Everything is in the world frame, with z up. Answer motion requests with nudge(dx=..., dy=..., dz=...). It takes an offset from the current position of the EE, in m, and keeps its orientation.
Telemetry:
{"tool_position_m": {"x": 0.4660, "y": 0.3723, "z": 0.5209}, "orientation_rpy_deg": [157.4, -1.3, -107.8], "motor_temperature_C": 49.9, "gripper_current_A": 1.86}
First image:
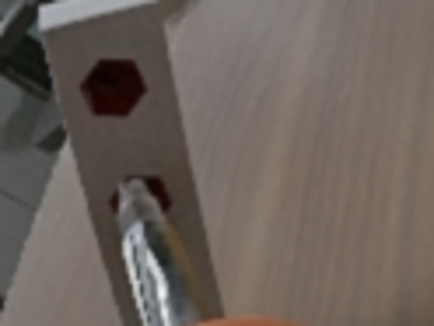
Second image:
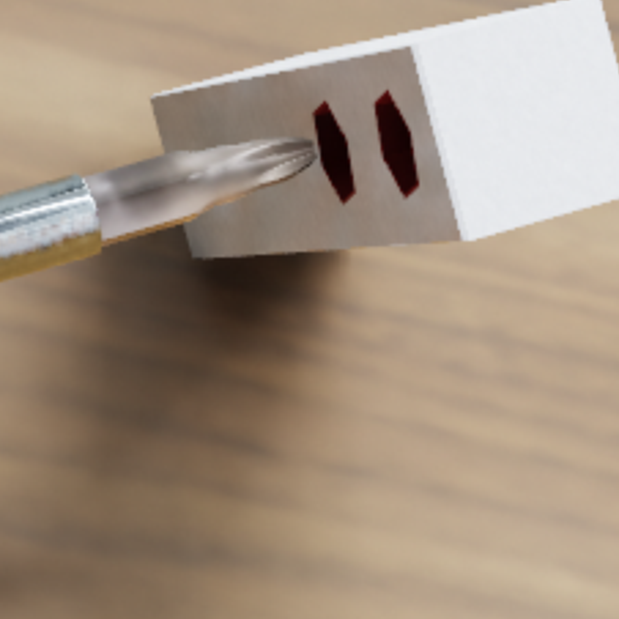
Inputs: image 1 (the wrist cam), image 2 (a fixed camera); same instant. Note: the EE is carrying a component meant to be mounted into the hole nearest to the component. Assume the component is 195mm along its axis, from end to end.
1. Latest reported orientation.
[157.4, -1.3, -107.8]
